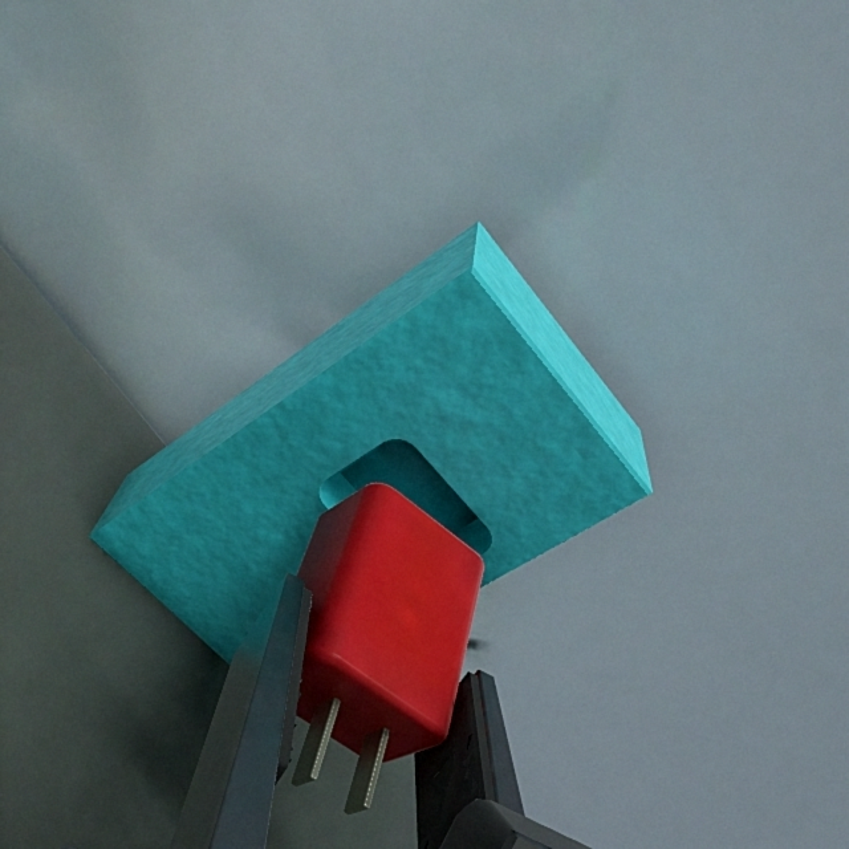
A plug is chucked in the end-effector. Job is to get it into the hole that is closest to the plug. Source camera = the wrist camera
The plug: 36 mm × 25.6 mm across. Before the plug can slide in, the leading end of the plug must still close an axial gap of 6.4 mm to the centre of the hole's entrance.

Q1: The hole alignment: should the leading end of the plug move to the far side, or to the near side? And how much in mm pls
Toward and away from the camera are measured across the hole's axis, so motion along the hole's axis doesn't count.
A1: Near side, 2 mm
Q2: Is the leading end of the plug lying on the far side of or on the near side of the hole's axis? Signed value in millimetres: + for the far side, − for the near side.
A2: 2
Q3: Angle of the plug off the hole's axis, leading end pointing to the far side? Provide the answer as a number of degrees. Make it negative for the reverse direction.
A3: -15
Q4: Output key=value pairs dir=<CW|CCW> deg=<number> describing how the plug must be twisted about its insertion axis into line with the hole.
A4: dir=CW deg=7
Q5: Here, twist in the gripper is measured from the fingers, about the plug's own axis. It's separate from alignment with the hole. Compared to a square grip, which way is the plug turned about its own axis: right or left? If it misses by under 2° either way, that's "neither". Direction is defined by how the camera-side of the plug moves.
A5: Right
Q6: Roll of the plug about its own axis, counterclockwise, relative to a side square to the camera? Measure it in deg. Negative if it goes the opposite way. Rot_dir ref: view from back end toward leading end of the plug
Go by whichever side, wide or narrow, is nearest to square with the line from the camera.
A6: -31
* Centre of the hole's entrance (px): [406, 516]
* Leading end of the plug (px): [402, 538]
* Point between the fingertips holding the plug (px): [365, 669]
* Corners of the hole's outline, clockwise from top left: [309, 489], [400, 430], [501, 543], [410, 594]
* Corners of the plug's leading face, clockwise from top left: [312, 516], [379, 473], [493, 561], [422, 597]
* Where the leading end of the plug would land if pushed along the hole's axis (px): [405, 522]
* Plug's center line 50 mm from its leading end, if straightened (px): [374, 696]
